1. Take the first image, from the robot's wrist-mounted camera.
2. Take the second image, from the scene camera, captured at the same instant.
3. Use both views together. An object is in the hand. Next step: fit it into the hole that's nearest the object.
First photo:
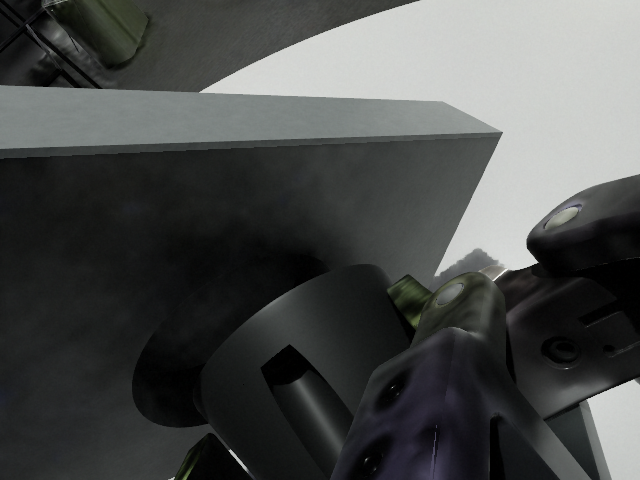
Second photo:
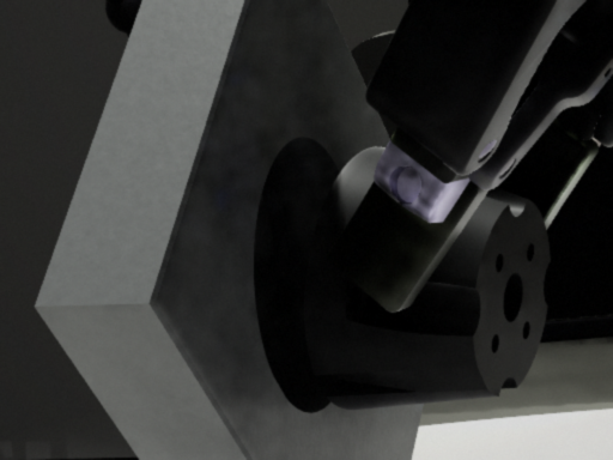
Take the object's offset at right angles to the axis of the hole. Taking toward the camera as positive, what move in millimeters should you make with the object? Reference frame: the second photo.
12 mm

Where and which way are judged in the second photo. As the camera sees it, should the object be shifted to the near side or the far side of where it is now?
the near side

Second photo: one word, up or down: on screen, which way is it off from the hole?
down

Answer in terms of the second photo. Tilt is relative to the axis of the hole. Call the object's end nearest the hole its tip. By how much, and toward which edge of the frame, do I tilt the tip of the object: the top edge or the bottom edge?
8° toward the bottom edge

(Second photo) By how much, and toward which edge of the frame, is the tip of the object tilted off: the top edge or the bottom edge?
8° toward the top edge

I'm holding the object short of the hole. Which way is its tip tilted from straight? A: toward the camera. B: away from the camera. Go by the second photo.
B

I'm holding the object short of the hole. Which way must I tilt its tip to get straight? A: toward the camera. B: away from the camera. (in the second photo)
A

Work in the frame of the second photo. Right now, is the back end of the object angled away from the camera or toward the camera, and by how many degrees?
Toward the camera, 5 degrees
